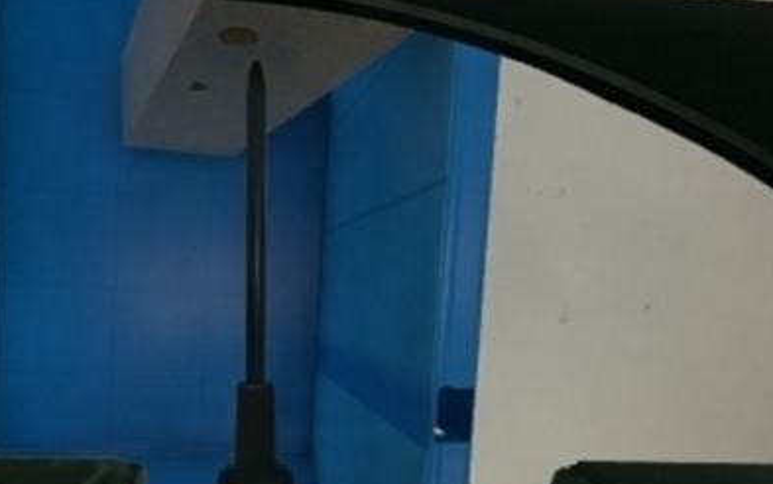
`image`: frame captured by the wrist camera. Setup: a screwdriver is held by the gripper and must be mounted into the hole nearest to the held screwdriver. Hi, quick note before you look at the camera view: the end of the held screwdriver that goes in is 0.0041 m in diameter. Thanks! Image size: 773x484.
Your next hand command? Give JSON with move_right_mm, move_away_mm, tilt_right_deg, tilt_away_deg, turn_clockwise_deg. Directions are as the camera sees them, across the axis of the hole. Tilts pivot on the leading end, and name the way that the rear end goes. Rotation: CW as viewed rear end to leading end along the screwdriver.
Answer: {"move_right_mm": -3.5, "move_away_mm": -1.5, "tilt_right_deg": 0, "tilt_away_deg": -1, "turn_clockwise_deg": 0}
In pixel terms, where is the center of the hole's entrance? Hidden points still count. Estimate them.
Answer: (238, 36)
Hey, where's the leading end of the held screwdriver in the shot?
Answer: (256, 61)
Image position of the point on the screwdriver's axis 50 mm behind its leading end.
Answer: (255, 313)
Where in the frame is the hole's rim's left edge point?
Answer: (217, 35)
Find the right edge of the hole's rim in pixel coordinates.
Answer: (260, 37)
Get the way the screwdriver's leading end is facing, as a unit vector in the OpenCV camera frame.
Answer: [0.00, -1.00, -0.08]
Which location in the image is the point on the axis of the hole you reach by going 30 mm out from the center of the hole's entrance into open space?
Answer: (237, 193)
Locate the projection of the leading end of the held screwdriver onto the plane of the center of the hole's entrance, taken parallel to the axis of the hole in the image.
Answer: (256, 40)
